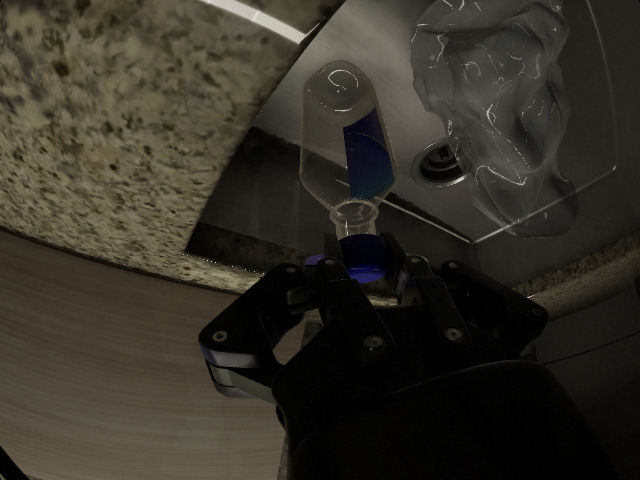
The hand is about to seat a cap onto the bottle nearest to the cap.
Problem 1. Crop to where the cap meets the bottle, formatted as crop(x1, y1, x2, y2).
crop(320, 210, 420, 310)
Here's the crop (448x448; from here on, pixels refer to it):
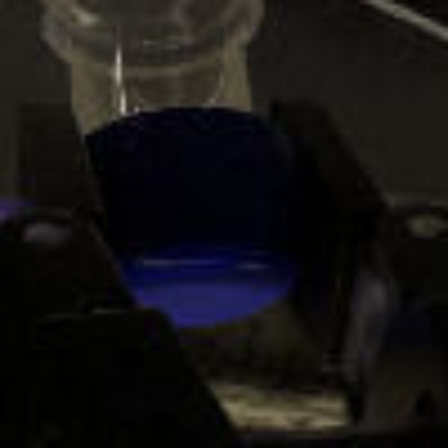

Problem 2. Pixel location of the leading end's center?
(177, 157)

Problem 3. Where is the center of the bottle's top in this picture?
(165, 148)

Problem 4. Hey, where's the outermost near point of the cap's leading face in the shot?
(172, 105)

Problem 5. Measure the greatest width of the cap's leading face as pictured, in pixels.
223 px

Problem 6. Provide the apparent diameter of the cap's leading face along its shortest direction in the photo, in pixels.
96 px

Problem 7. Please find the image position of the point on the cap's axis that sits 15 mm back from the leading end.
(187, 263)

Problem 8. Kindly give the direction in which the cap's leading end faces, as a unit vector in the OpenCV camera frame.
[-0.03, -0.89, 0.45]

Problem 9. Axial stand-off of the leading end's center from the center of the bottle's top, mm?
4 mm

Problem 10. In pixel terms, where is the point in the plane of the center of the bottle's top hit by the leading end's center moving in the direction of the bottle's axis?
(174, 129)

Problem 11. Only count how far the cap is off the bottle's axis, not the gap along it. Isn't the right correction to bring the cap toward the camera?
No

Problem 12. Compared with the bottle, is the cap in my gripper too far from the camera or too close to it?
It's too close to the camera.

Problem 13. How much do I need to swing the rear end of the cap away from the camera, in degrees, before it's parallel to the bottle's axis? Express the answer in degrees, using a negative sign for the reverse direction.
-1
